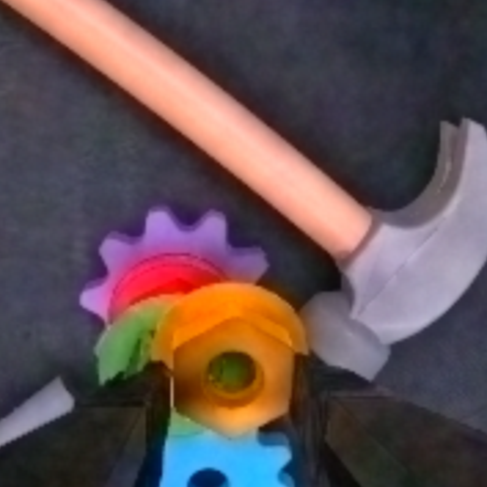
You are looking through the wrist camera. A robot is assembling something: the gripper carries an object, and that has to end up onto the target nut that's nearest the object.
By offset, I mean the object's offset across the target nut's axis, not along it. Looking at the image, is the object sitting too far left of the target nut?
No
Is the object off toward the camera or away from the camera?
toward the camera
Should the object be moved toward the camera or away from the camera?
away from the camera
